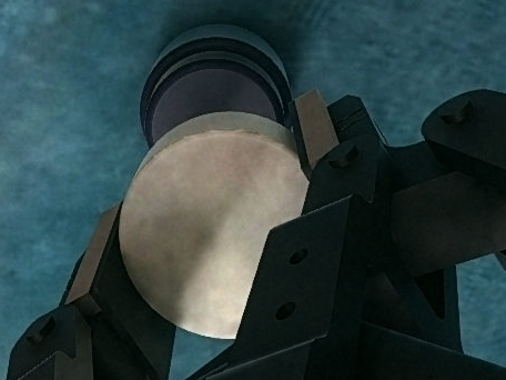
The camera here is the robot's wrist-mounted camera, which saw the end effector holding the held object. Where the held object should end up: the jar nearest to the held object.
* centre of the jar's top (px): [214, 129]
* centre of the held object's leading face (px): [231, 209]
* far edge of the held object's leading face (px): [224, 305]
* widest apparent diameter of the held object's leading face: 203 px
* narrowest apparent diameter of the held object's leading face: 194 px
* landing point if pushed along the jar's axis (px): [233, 144]

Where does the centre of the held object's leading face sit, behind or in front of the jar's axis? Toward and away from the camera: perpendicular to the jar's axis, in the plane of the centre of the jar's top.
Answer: behind

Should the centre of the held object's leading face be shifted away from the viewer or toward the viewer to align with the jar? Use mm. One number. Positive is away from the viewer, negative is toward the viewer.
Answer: -3.5

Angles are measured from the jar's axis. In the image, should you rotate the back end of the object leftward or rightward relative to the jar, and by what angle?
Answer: Rightward, 2°

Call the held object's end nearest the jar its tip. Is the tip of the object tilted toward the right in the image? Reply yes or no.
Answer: yes

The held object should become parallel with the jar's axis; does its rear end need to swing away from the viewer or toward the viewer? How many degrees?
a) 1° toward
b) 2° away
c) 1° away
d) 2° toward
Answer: b

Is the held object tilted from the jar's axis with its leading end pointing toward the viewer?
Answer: no

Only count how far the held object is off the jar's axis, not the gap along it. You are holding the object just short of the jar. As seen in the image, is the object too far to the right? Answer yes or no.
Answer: Yes
